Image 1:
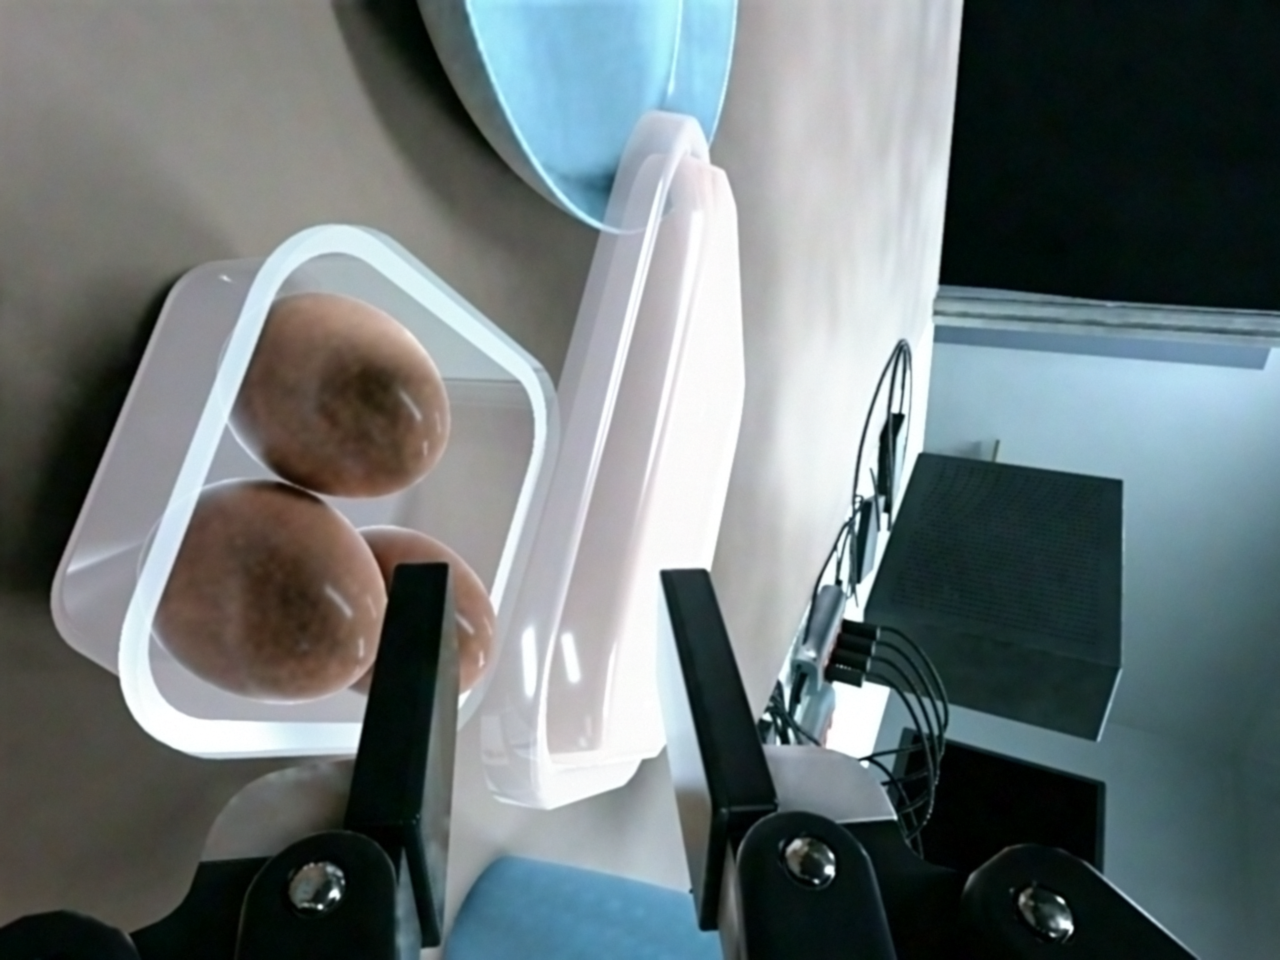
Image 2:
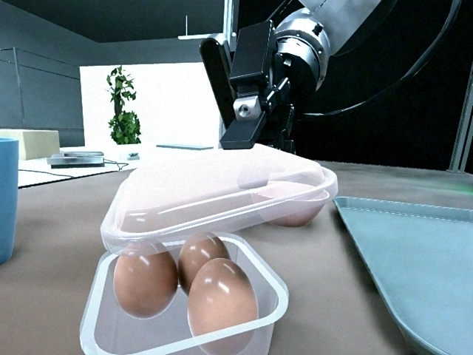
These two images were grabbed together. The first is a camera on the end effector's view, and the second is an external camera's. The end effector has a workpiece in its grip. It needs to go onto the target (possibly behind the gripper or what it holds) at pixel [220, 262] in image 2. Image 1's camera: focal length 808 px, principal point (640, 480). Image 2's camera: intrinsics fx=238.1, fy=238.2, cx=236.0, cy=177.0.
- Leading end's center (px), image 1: (630, 494)
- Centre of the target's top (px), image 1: (431, 432)
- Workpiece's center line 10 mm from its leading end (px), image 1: (685, 504)
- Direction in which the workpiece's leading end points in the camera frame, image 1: [-0.97, -0.17, 0.20]
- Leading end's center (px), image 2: (215, 186)
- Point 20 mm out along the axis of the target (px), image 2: (222, 229)
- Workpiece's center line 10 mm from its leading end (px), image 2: (212, 169)
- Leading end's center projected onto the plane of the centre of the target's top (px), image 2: (212, 259)
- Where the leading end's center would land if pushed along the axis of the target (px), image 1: (434, 458)

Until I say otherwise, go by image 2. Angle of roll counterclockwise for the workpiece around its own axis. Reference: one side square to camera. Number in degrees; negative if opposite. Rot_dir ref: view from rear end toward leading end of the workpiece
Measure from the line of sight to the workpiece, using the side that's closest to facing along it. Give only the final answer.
10

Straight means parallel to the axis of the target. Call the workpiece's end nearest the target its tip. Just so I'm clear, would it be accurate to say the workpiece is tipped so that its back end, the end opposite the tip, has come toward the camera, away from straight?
Yes

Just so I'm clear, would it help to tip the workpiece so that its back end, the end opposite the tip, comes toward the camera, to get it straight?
No

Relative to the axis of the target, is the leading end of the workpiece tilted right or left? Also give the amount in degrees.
Right, 11°

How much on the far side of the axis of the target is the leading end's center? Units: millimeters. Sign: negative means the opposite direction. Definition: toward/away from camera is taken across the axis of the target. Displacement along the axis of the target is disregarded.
3.0

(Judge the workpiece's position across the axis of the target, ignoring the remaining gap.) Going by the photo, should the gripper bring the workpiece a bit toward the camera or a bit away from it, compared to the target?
A bit toward the camera, 3.0 mm.

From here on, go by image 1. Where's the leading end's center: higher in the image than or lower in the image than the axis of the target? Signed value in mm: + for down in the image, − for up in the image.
4.9

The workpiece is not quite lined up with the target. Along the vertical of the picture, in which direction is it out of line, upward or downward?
Downward

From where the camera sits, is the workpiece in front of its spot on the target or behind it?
behind
